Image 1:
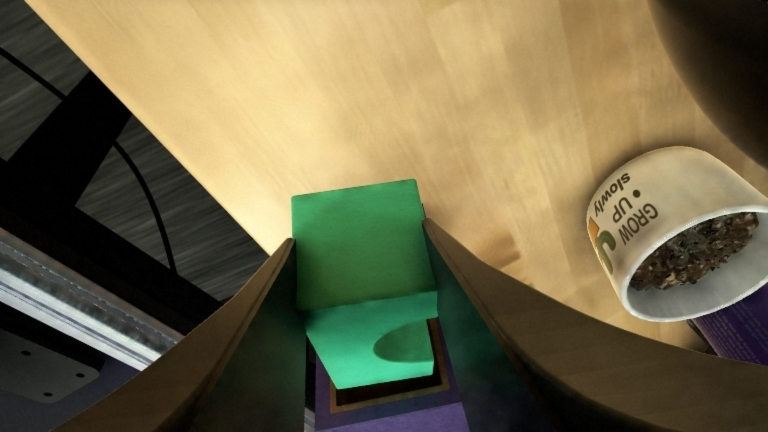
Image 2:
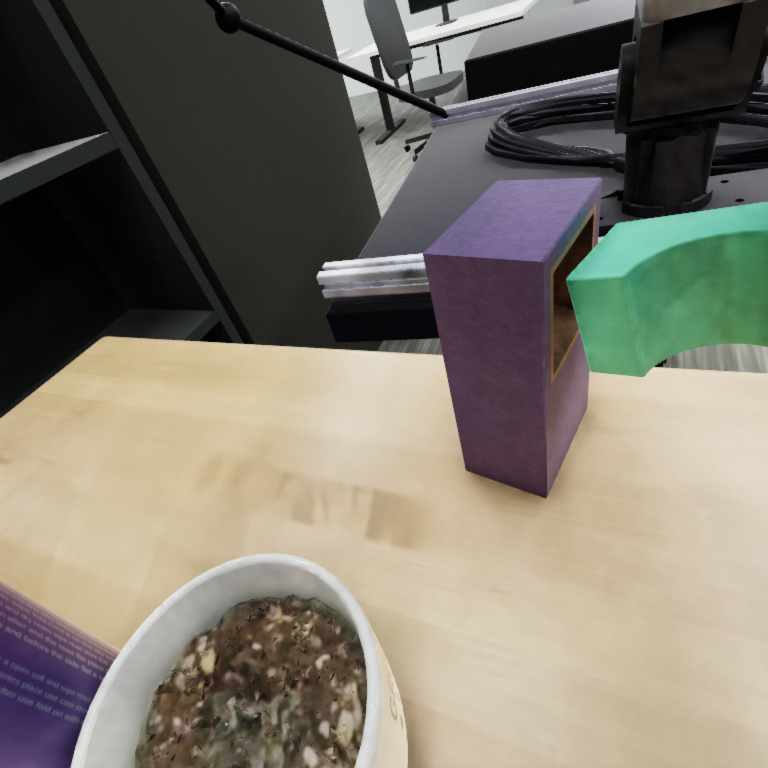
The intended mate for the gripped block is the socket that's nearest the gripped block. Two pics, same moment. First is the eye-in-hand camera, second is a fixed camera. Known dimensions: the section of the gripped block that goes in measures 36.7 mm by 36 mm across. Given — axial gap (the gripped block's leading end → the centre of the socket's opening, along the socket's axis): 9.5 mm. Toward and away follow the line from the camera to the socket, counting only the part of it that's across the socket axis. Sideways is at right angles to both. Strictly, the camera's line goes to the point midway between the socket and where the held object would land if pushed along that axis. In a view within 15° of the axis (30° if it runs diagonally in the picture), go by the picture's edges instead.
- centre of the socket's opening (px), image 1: [383, 348]
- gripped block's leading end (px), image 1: [378, 336]
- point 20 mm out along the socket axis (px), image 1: [371, 321]
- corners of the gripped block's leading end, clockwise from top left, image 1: [330, 301], [416, 288], [433, 375], [336, 390]
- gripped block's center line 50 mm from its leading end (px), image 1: [368, 280]
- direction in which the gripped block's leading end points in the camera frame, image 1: [0.06, 0.56, 0.82]
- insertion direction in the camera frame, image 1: [0.24, 0.72, 0.66]
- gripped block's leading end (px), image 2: [602, 297]
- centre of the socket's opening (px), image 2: [573, 295]
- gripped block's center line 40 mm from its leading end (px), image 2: [748, 294]
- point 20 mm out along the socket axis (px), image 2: [636, 301]
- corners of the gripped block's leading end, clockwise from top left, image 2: [615, 222], [633, 312], [589, 372], [564, 279]
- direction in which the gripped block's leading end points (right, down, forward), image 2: [-0.63, -0.12, 0.77]
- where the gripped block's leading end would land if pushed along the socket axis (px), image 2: [573, 294]
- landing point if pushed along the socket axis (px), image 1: [384, 349]
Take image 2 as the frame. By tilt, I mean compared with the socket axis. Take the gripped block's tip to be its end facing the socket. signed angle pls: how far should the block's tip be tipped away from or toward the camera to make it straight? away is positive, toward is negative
-15.4°
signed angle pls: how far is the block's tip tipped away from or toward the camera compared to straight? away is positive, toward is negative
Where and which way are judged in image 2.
+15.4°
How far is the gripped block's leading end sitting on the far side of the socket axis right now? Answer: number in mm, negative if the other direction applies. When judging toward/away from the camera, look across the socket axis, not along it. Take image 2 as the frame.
0
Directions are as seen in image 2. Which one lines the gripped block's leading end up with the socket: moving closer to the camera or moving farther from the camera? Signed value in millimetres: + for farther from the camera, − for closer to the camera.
0
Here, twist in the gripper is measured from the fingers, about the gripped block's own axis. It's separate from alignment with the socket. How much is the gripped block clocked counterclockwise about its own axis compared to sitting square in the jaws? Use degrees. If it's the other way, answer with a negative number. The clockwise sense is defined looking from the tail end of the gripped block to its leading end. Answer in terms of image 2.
0.4
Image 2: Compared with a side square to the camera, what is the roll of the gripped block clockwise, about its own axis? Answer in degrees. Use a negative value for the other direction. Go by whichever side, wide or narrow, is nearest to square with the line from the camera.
-31.5
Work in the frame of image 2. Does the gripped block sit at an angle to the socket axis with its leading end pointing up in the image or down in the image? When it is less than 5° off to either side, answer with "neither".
down
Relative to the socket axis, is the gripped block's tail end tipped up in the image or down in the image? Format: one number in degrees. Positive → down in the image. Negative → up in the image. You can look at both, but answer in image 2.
-6.9
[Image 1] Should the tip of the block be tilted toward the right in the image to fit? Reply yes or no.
yes
